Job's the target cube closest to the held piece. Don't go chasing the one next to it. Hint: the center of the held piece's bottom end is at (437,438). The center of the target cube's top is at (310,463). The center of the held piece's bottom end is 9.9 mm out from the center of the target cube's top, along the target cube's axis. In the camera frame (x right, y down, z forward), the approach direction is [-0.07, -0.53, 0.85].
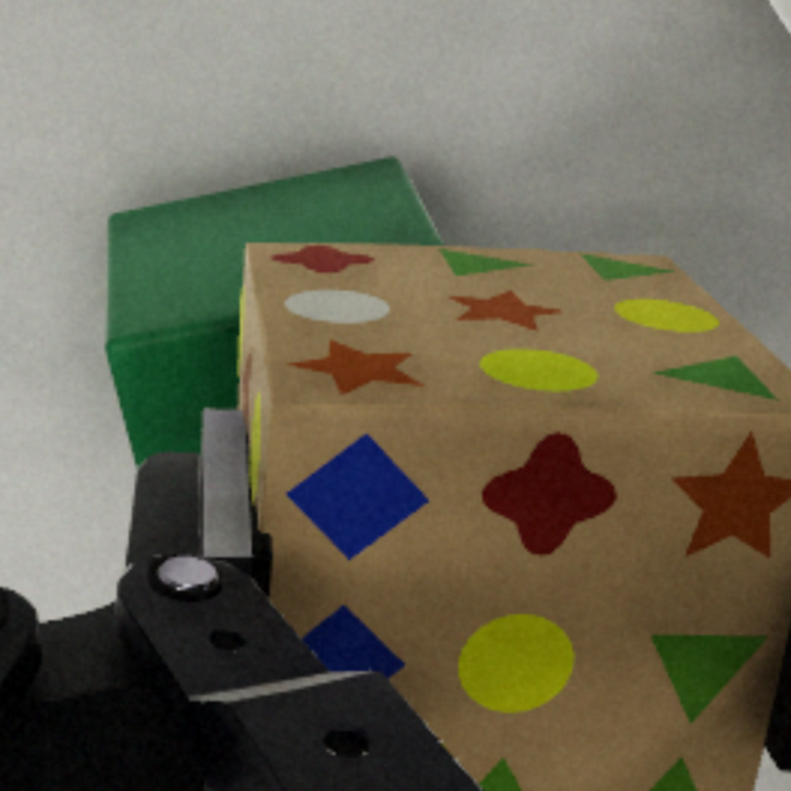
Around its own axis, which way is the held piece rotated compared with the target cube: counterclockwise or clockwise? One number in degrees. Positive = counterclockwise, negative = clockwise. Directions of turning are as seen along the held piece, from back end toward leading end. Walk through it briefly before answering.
Across its leading end, its midline runs from (236,432) to (634,443)
Matched to the target cube, that would run from (240,474) to (637,401)
So it's rolled about 13° clockwise
Answer: -13
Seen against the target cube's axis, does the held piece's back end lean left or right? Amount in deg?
1 degree left
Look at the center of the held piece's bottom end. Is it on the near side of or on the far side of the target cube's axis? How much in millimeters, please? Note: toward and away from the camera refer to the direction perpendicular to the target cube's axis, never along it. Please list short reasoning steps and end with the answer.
Leading end at (437,438), target cube at (310,463)
Gap along the axis ≈ 9.9 mm
Pushed straight on, it lands at (423,403)
Its miss has a component of 24.6 px to the near side
Scale that way ≈ 6.11 px/mm
Offset = 24.6 / 6.11 = 4.0 mm
Answer: 4.0 mm to the near side
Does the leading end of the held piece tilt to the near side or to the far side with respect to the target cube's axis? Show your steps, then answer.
Leading end at (437,438)
50 mm back along its center line: (510,635)
If it were straight, that would be at (530,675)
The difference has a component of 41.8 px to the near side
At about 7.47 px/mm, that's 41.8 / 7.47 = 5.6 mm
Its back end leans asin(5.6 / 50) = 6° that way, so its leading end points to the far side
Answer: far side
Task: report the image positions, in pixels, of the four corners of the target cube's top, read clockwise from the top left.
(101,345), (463,271), (496,568), (177,630)
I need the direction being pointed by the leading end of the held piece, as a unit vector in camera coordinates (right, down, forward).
[-0.02, -0.44, 0.90]
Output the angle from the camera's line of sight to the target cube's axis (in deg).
31
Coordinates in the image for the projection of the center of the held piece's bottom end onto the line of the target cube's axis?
(319,500)
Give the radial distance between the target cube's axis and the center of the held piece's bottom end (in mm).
18.0
